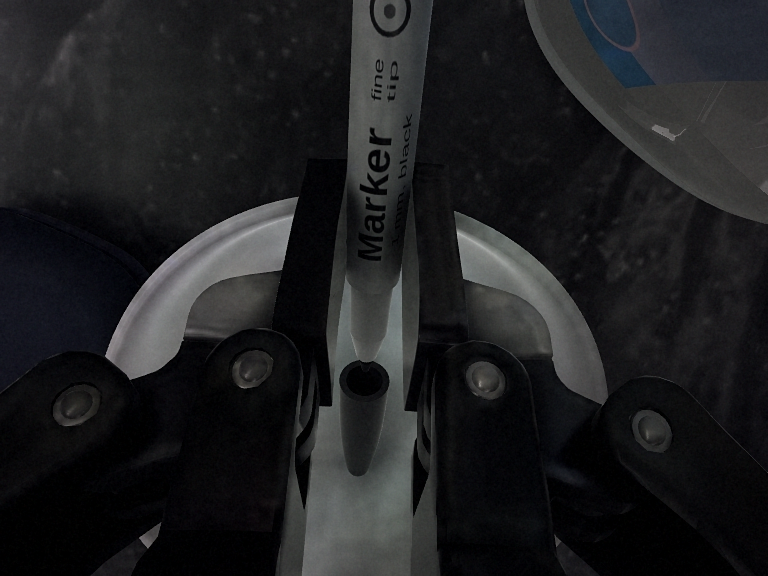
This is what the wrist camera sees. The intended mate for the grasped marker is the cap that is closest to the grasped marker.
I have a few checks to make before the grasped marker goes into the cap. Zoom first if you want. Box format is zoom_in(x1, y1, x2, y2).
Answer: zoom_in(280, 260, 440, 420)
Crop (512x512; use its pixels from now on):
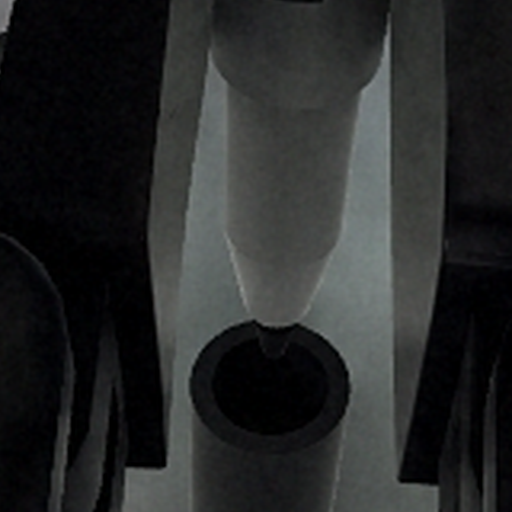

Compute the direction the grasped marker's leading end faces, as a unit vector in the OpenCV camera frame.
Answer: [-0.07, 0.66, 0.75]

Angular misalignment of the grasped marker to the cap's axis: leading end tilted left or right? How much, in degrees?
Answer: 0°

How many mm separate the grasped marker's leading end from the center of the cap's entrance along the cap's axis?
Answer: 7 mm

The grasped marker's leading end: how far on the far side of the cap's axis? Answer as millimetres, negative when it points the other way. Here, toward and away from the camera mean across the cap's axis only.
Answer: -2

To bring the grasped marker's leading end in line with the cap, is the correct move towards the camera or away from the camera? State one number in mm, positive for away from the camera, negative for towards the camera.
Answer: 2

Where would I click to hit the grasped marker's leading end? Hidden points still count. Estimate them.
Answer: (273, 353)

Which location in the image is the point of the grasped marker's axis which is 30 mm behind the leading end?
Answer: (292, 95)

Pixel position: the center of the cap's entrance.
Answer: (270, 384)

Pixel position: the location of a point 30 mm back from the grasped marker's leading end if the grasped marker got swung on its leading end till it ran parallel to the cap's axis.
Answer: (293, 82)

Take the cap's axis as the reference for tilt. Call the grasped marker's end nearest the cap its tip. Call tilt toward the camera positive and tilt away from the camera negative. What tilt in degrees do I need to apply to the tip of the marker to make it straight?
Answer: +2°

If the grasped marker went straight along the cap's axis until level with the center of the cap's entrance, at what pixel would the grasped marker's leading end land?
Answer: (269, 408)
